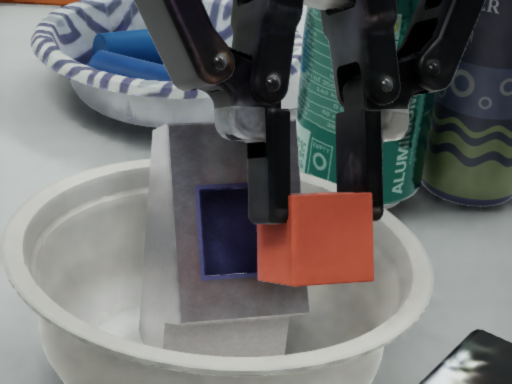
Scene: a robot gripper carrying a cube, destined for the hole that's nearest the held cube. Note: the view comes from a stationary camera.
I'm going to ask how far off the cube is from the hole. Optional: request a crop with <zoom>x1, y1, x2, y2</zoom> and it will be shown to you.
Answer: <zoom>160, 120, 420, 380</zoom>
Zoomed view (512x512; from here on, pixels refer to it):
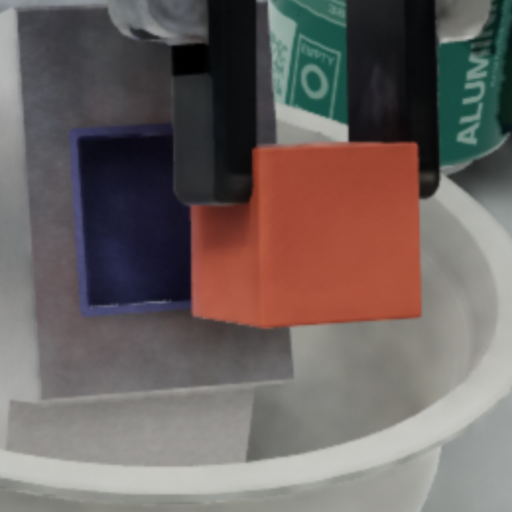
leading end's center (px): (268, 228)
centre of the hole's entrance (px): (163, 216)
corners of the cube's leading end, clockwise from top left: (189, 146), (342, 141), (344, 307), (191, 316)
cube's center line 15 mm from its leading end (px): (304, 233)
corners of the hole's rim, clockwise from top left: (76, 136), (237, 127), (248, 296), (88, 307)
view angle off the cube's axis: 25°
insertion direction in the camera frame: [-0.30, 0.06, 0.95]
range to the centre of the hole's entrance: 47.6 cm
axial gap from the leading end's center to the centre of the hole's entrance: 19.8 mm
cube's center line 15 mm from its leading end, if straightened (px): (297, 225)
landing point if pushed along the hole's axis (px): (231, 231)

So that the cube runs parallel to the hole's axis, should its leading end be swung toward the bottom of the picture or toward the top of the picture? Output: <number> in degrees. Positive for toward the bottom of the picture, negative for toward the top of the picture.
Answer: +6

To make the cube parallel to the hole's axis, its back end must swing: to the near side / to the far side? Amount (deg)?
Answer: near side, 4°

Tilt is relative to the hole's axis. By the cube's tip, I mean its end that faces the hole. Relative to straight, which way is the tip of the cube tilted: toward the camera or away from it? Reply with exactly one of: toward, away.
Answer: toward

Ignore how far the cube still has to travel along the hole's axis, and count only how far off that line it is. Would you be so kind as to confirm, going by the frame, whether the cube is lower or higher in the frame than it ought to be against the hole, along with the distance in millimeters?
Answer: Lower, 4.0 mm

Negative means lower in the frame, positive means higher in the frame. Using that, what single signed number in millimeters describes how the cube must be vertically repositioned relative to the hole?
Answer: +4.0 mm

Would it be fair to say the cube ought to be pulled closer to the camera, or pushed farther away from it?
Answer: pulled

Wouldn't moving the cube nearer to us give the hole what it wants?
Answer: Yes

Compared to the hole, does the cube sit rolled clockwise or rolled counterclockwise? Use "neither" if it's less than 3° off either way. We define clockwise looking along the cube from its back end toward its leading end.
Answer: neither
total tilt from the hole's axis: 7°
